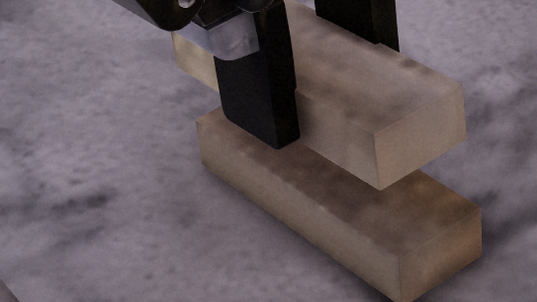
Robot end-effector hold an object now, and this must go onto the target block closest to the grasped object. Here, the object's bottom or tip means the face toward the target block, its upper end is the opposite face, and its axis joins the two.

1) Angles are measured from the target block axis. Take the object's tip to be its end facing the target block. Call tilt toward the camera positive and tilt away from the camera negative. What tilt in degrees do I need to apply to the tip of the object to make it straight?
-3°
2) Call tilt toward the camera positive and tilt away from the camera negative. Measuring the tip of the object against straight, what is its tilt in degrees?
+3°
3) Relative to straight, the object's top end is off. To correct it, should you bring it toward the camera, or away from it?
toward
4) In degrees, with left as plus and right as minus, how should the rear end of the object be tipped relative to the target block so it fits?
-2°
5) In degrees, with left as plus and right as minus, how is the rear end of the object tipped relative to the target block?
+2°
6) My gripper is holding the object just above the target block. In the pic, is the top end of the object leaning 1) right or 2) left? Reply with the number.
2
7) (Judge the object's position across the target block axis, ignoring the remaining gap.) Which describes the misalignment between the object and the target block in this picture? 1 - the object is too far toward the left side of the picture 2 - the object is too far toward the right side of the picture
1
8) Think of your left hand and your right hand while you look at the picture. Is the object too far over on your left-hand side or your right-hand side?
It's too far over on the left-hand side.
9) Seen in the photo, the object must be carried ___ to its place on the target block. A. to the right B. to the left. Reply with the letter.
A
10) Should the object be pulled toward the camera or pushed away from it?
pushed
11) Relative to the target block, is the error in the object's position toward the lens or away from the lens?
Toward the lens
